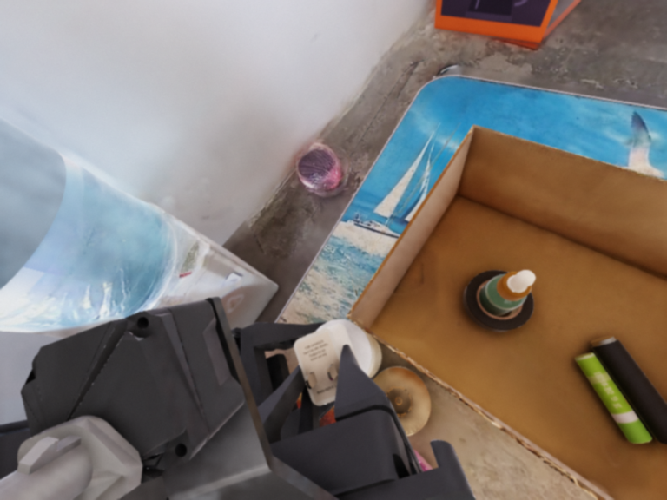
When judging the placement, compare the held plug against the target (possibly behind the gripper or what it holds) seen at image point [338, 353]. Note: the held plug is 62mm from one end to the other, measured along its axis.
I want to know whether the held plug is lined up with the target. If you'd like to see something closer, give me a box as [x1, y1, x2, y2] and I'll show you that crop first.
[260, 270, 410, 420]
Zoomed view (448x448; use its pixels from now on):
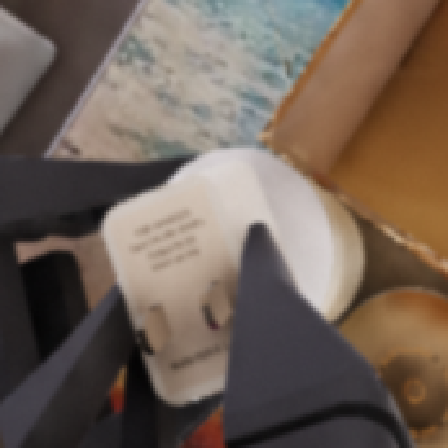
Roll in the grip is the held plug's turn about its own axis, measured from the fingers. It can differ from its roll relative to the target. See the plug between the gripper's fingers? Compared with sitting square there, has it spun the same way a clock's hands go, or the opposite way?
It has spun the opposite way to a clock's hands, by 2°.
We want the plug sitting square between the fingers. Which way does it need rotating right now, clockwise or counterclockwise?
It needs rotating clockwise, by 2°.
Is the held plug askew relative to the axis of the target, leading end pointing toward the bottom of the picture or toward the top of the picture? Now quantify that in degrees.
10° up
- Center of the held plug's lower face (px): x=230, y=247
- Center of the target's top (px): x=234, y=247
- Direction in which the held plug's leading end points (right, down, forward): [0.20, 0.19, 0.96]
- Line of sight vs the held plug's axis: 14°
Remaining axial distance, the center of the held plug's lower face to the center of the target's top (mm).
Can't tell exactly from nearly end-on: roughly 0 to 19 mm. A look from the side would settle it.
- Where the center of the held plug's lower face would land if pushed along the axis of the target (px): x=235, y=248
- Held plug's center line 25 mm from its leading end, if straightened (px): x=205, y=244
